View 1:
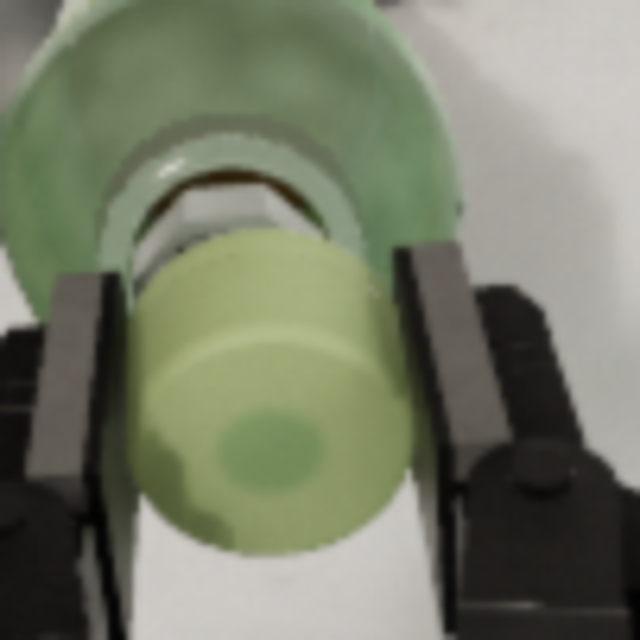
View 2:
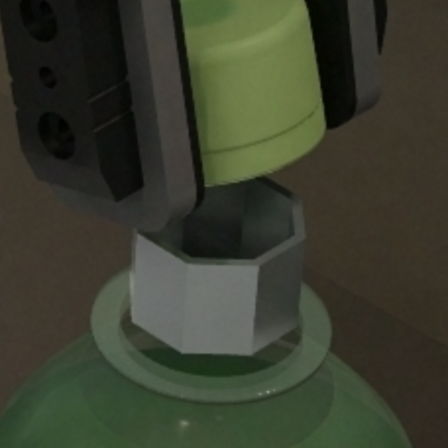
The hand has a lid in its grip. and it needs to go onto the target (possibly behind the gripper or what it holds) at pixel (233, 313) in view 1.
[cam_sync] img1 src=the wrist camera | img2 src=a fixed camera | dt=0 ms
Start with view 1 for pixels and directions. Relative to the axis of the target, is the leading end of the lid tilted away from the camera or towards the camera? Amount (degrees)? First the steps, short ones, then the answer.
If it were straight, the lid would be seen about 19° from end-on
It's seen about 35° from end-on
Its tail end leans 35 - 19 = 16° away from the camera, so its leading end points towards the camera
Answer: towards, 16°

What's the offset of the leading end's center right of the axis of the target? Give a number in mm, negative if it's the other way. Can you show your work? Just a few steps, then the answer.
Leading end at (263, 346), target at (233, 313)
Gap along the axis ≈ 13.8 mm
Pushed straight on, it lands at (259, 306)
Its miss has a component of 26.3 px right
Scale that way ≈ 8.88 px/mm
Offset = 26.3 / 8.88 = 3.0 mm
Answer: 3.0
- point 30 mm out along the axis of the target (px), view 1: (238, 407)
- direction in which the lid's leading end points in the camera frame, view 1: [0.01, -0.53, 0.85]
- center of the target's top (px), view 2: (219, 215)
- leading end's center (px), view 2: (214, 139)
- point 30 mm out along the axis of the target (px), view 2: (234, 25)
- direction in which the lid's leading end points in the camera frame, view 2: [0.17, 0.91, 0.38]
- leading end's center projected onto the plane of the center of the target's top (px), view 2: (207, 225)
